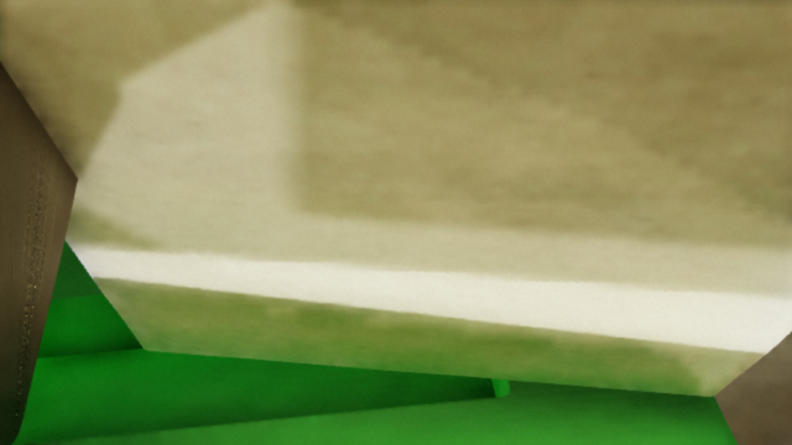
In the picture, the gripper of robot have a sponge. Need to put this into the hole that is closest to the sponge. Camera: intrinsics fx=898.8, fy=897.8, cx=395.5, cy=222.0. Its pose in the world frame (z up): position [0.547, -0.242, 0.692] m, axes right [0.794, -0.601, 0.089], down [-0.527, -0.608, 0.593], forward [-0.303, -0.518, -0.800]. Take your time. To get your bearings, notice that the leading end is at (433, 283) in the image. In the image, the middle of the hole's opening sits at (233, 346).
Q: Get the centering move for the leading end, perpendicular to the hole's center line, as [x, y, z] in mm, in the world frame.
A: [-22.1, 15.1, -5.0]

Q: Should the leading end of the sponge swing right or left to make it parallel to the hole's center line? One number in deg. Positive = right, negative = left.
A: -1

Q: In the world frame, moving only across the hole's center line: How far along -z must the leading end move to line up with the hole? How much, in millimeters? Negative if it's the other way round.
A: +5

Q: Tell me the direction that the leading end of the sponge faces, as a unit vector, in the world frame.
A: [-0.51, -0.73, -0.45]

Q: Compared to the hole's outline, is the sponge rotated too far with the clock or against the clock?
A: with

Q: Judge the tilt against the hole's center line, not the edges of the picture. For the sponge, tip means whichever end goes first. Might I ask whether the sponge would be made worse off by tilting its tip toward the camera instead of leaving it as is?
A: No

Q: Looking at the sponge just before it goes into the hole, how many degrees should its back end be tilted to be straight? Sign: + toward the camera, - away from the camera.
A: -27°

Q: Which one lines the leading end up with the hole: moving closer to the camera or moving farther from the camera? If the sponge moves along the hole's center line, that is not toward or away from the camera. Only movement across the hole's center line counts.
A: Farther

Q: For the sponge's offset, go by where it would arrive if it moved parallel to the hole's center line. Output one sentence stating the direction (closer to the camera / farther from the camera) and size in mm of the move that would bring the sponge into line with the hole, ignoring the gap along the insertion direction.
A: Move it 6 mm farther from the camera.
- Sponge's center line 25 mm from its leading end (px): (443, 186)
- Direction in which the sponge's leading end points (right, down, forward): [0.00, 0.45, 0.90]
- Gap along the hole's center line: 12 mm
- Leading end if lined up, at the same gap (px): (218, 277)
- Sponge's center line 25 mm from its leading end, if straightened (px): (428, 106)
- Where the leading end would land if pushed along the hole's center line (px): (435, 353)
